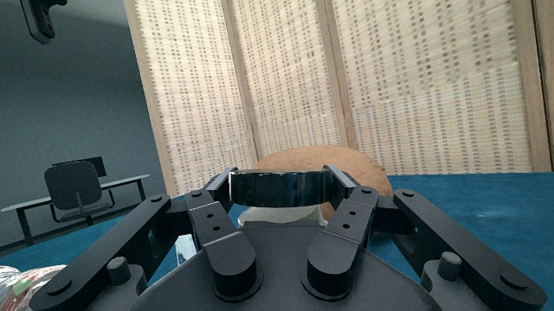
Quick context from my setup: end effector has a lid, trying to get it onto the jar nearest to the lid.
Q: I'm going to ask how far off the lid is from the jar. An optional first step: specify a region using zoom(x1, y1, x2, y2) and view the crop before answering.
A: zoom(190, 101, 400, 311)
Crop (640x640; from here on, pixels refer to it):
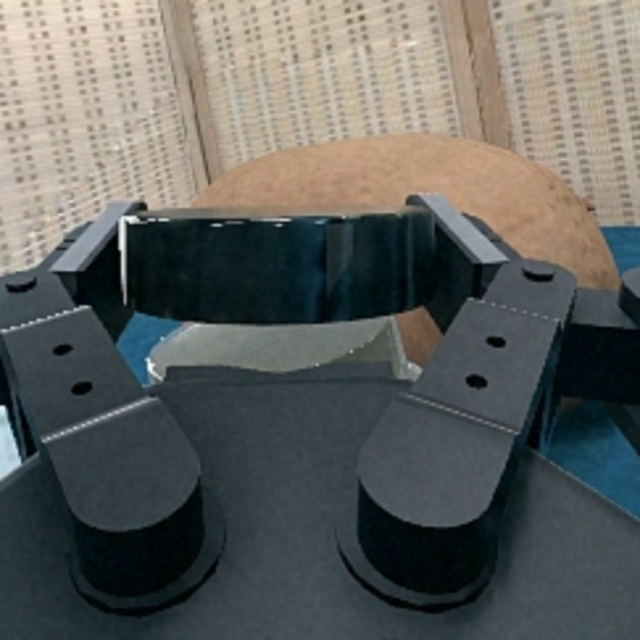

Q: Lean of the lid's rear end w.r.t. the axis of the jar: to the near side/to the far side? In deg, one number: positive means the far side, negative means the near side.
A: 6

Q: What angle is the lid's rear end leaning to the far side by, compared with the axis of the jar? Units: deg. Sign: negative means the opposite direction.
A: 6

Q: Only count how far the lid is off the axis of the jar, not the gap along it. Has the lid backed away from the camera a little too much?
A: No

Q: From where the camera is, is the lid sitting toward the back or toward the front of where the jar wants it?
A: front

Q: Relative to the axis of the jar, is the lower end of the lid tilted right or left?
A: left

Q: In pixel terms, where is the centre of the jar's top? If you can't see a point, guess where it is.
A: [269, 327]

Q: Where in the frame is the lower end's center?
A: [278, 292]

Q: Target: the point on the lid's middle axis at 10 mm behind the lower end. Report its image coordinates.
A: [277, 244]

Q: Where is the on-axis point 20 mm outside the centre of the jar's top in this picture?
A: [250, 243]

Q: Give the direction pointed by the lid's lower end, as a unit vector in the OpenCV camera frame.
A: [0.02, 1.00, -0.03]

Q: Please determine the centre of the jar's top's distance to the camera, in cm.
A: 15.2 cm

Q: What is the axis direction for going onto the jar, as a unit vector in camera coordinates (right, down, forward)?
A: [0.21, 0.98, 0.07]

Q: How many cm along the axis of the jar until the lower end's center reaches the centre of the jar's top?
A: 1.10 cm

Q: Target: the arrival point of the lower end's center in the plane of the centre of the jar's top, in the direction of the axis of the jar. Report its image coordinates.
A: [288, 341]

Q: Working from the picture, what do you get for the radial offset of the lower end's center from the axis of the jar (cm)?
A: 1.27
